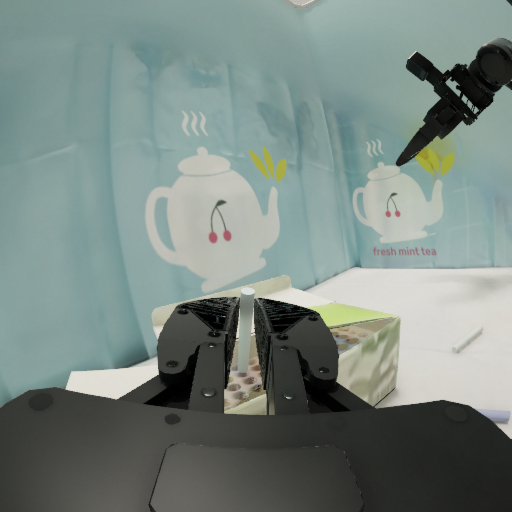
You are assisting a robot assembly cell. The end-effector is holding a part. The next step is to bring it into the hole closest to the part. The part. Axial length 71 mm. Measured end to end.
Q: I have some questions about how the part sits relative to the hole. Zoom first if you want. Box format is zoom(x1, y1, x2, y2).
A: zoom(200, 290, 300, 390)
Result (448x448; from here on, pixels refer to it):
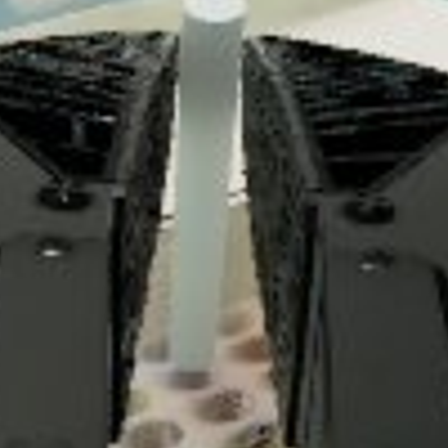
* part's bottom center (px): (191, 356)
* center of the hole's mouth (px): (197, 376)
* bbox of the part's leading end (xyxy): [168, 339, 214, 372]
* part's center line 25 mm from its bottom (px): (198, 251)
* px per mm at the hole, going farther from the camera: 3.0
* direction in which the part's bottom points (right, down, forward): [-0.07, 0.92, 0.39]
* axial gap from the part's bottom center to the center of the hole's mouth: 4.5 mm
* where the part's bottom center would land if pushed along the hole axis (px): (196, 377)
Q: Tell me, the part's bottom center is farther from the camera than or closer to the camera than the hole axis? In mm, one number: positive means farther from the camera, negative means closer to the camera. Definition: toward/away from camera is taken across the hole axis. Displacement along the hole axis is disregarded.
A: -0.1
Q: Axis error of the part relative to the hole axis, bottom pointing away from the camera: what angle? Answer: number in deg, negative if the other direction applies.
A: 18.6
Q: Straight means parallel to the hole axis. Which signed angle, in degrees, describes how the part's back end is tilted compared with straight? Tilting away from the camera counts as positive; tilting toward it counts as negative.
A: -18.6°
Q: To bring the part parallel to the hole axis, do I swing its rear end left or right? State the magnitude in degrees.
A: 9.6° left
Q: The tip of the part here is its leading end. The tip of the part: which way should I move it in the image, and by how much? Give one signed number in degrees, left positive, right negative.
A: -9.6°
